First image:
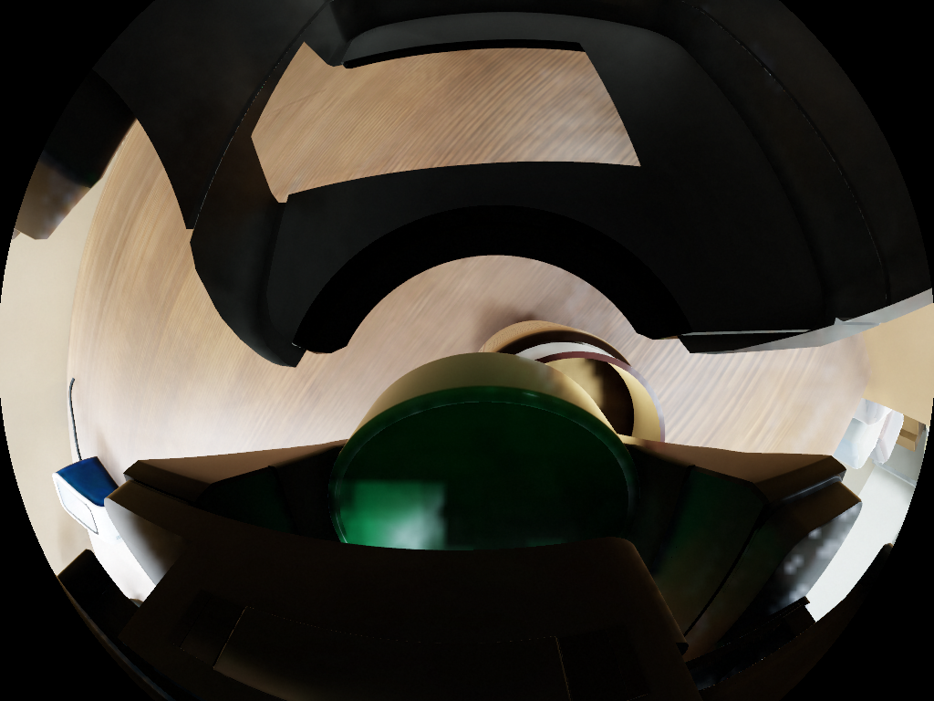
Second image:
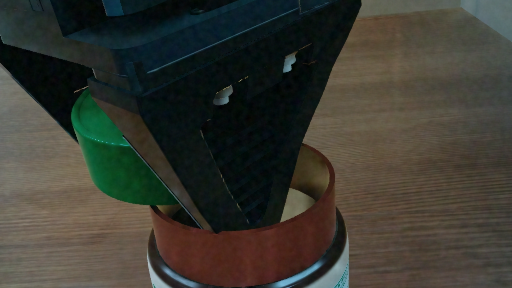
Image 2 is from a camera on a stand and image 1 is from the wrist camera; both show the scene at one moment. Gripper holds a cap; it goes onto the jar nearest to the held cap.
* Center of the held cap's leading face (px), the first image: [484, 479]
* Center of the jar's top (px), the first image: [570, 458]
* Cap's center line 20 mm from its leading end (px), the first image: [483, 536]
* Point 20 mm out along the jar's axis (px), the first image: [589, 498]
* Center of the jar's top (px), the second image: [240, 177]
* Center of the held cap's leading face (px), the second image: [188, 142]
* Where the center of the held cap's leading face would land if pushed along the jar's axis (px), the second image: [191, 157]
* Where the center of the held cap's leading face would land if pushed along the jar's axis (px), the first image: [484, 468]
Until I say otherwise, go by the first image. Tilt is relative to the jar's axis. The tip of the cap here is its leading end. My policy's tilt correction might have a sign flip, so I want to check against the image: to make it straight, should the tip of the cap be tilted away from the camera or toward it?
The tip should be tilted away from the camera.
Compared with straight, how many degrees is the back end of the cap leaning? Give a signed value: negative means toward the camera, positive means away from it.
+6°
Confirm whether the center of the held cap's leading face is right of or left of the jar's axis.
Left
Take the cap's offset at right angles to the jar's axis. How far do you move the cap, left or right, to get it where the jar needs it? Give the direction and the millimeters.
23.3 mm right
